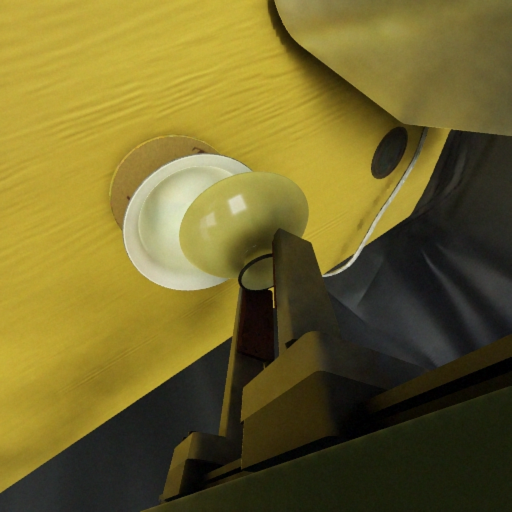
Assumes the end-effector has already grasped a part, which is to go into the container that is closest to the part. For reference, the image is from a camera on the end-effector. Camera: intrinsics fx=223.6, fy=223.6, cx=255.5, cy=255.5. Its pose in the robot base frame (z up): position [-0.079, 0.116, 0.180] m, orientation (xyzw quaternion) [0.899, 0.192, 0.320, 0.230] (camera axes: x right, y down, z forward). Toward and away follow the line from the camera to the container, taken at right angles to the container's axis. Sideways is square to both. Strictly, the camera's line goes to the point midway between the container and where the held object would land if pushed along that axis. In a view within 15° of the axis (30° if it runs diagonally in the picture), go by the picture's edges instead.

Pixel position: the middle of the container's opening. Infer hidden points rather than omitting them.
[208, 232]
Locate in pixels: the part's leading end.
[247, 232]
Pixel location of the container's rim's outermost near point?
[154, 176]
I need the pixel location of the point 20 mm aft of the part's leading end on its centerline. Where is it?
[258, 258]
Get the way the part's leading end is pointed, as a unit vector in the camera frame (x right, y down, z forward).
[-0.31, -0.72, 0.62]
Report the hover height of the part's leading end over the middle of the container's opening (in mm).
18
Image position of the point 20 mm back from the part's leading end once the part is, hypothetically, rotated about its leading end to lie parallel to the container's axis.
[265, 251]
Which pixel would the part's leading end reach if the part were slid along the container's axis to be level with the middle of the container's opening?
[234, 219]
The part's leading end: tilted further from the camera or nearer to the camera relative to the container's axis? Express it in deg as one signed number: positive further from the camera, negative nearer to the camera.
-4
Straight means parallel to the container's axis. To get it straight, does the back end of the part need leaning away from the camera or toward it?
Toward the camera
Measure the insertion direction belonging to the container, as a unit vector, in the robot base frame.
[0.00, 0.00, -1.00]
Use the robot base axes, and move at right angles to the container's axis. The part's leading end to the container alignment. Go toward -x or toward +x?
-x
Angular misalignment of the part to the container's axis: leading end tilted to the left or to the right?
Right
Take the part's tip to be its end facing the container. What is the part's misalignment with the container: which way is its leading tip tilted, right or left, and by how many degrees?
Right, 14 degrees
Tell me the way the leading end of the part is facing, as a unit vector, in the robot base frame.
[0.05, 0.25, -0.97]
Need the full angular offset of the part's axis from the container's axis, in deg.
15
